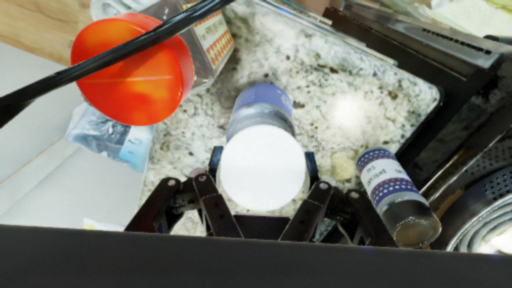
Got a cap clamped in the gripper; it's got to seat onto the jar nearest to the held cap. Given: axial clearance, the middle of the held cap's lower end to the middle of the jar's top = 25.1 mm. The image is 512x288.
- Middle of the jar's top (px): (259, 148)
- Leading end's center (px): (262, 166)
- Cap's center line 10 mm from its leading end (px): (262, 168)
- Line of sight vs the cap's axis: 11°
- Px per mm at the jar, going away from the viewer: 1.0
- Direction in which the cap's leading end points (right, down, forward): [0.02, -0.10, 0.99]
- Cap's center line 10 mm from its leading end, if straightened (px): (262, 174)
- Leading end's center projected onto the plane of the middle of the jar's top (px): (263, 148)

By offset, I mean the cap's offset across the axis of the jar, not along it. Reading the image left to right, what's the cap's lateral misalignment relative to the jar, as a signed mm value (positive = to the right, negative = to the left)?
+3 mm

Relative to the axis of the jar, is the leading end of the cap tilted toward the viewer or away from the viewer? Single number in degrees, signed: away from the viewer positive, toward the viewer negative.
+27

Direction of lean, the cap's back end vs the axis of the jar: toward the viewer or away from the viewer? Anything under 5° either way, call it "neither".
Toward

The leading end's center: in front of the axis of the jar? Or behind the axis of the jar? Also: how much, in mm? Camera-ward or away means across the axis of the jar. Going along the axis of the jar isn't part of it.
0 mm
